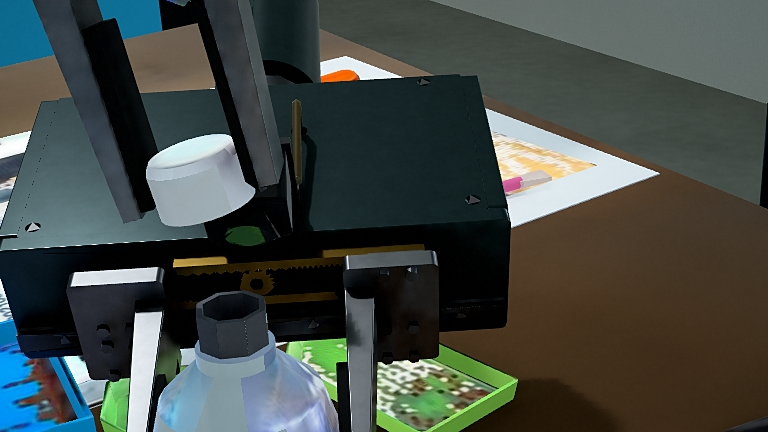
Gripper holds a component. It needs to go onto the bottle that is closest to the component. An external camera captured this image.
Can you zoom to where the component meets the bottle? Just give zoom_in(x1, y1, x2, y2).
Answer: zoom_in(90, 120, 340, 370)
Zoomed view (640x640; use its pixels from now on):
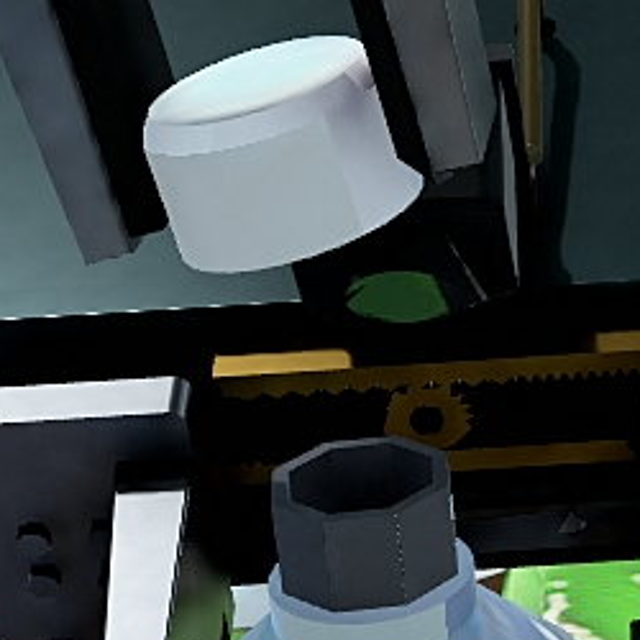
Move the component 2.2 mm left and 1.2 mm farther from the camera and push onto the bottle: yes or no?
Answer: No. That move goes the wrong way. Tilt the component's back end 11.4° right and 2.9° closer to the camera, pivoting on its lower end. Shift the component 2.2 mm right and 1.2 mm farther from the camera. Then guide it straight on.
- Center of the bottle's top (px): (359, 477)
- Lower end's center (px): (302, 215)
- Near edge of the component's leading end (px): (306, 258)
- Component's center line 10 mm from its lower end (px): (266, 111)
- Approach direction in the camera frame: [0.05, 0.92, 0.39]
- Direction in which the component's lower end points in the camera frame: [0.26, 0.89, 0.37]
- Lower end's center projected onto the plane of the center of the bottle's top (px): (335, 486)
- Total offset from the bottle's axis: 2.6 mm
